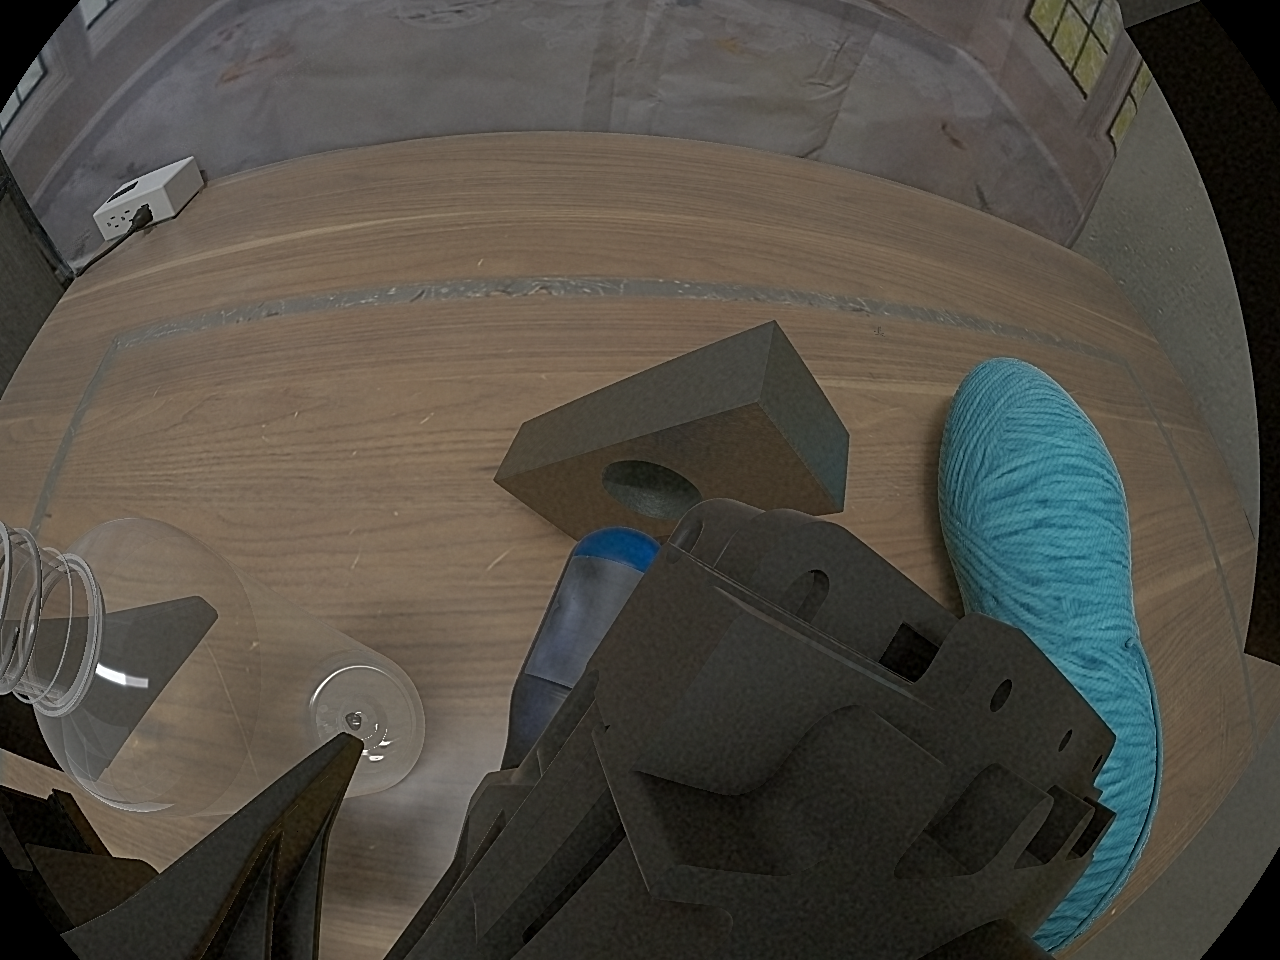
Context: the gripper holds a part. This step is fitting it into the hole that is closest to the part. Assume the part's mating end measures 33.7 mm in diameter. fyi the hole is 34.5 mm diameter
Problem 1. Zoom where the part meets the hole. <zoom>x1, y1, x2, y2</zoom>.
<zoom>490, 400, 800, 710</zoom>
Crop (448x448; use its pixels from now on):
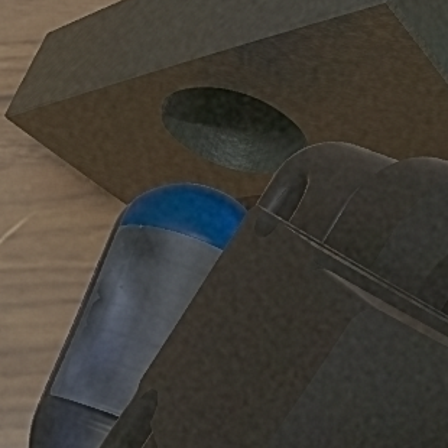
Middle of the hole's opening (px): x=233, y=133
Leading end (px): x=210, y=198
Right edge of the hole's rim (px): x=306, y=157
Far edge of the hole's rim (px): x=222, y=165
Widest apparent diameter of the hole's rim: 151 px
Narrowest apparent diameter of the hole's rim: 75 px
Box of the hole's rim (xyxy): [161, 87, 307, 172]
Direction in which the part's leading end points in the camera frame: [0.31, -0.81, 0.50]
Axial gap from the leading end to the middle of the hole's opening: 16.8 mm
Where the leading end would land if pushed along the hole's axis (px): x=232, y=133
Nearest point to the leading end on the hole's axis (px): x=211, y=197
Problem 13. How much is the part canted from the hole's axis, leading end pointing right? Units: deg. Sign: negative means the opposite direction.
1
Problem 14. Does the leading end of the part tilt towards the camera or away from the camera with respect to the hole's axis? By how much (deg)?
0°
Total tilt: 1°
